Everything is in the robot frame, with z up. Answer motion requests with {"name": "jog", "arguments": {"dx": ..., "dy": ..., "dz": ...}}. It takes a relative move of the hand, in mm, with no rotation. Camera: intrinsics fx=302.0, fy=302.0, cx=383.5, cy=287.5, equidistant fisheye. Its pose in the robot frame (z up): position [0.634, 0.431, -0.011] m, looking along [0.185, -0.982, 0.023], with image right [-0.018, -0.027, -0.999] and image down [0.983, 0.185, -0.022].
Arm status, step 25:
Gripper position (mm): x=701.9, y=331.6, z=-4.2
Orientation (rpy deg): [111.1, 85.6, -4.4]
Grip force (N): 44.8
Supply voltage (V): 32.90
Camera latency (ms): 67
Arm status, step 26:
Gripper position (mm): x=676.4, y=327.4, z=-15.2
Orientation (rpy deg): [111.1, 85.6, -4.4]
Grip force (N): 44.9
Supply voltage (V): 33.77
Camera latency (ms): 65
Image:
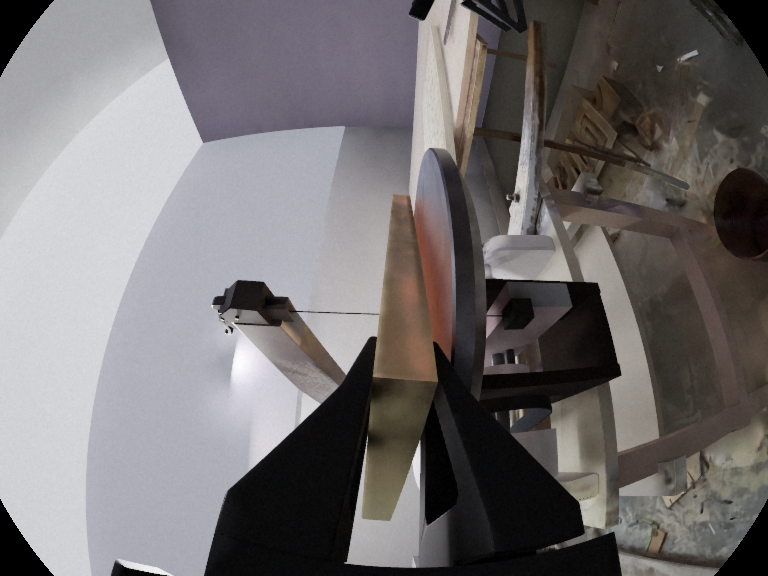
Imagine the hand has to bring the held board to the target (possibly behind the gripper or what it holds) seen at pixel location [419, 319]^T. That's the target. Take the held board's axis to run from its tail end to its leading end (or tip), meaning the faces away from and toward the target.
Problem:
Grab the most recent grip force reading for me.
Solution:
44.9 N
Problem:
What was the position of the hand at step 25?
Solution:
x=701.9, y=331.6, z=-4.2
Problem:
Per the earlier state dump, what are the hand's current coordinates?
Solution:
x=676.4, y=327.4, z=-15.2
